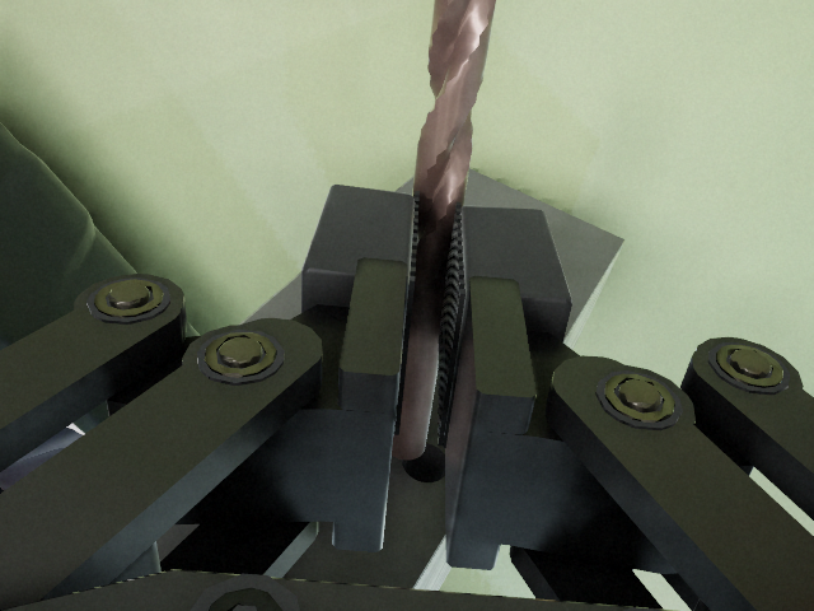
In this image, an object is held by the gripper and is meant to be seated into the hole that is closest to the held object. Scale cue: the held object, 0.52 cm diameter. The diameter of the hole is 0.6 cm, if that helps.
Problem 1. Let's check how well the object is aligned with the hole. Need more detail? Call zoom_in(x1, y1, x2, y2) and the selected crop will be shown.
zoom_in(280, 230, 580, 530)
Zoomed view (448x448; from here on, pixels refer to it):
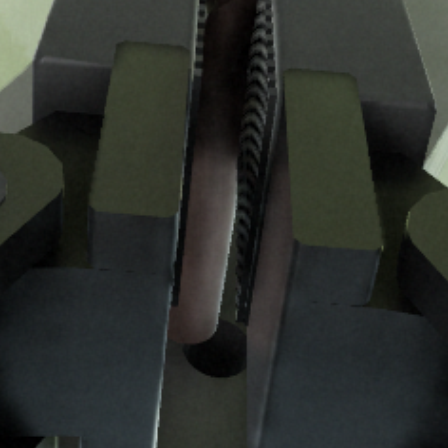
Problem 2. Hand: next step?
Swing the object's rear end 6° right and 7° towards the camera, pivoting on its leading end. Move the object 3 mm right. Then guide it straight in.
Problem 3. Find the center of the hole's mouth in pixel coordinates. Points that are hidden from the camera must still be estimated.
x=216, y=347
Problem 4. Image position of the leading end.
x=186, y=321
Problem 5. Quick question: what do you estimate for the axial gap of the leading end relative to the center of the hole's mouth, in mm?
2
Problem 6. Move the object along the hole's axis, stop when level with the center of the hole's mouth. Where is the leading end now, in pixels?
x=182, y=333
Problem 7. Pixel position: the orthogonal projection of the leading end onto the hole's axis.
x=220, y=335
